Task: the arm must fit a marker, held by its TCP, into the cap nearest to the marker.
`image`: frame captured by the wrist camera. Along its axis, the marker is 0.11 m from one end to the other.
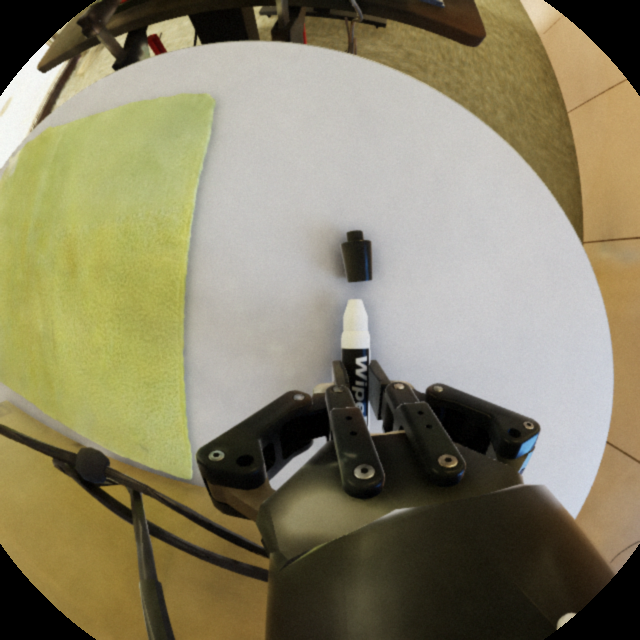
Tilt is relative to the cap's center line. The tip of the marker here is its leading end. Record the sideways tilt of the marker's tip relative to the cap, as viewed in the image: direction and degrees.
Right, 4°

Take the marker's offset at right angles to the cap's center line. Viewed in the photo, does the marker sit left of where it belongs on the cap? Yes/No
Yes

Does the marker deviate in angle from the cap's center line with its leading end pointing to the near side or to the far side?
Far side

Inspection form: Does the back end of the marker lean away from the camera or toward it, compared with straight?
The back end leans 10° toward the camera.

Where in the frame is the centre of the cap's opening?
[360, 280]

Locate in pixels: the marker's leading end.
[355, 299]

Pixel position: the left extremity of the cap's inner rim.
[347, 282]

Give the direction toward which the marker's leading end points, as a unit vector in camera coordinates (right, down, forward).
[-0.01, -1.00, 0.02]

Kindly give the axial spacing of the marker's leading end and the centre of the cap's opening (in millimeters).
11.1

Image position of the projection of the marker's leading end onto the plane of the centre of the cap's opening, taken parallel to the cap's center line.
[353, 281]

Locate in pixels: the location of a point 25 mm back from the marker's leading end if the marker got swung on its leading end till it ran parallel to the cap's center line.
[358, 340]

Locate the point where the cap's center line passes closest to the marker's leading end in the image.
[361, 299]
